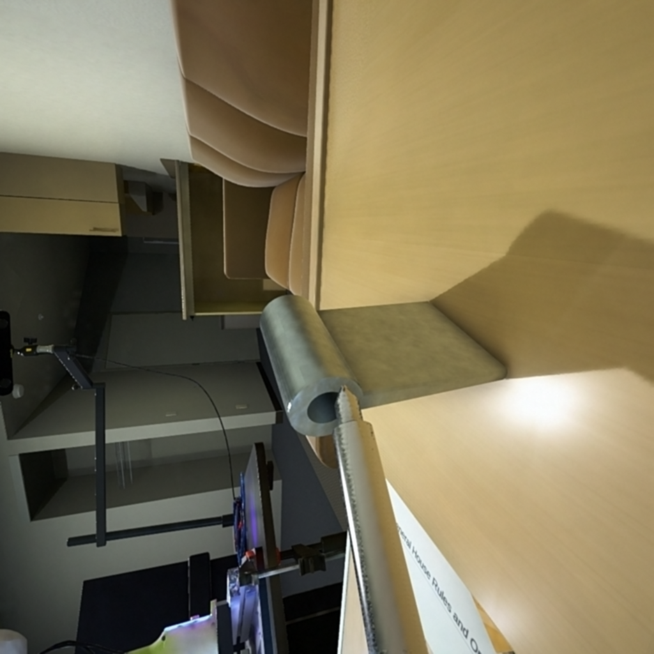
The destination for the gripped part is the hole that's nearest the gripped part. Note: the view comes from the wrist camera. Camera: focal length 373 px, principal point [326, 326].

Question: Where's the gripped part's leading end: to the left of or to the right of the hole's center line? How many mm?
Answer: Right, 6.1 mm
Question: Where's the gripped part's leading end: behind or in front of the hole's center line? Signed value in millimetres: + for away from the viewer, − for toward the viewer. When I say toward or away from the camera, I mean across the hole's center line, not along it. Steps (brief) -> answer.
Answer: Leading end at [343, 386], hole at [327, 407]
Gap along the axis ≈ 2.9 mm
Pushed straight in, it lands at [339, 379]
Its miss has a component of 20.3 px toward the viewer
Scale that way ≈ 2.77 px/mm
Offset = 20.3 / 2.77 = 7.3 mm
=> -7.3
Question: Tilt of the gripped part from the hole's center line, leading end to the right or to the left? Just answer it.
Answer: Right
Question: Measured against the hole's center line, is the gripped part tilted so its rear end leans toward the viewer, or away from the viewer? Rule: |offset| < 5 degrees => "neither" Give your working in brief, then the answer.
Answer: If it were straight, the gripped part would be seen about 45° from end-on
It's seen about 58° from end-on
Its rear end leans 58 - 45 = 13° away from the viewer, so its leading end points toward the viewer
=> Away
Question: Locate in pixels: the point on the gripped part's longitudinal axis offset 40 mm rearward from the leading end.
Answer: [381, 575]
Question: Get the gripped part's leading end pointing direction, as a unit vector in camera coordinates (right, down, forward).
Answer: [-0.14, -0.74, 0.66]
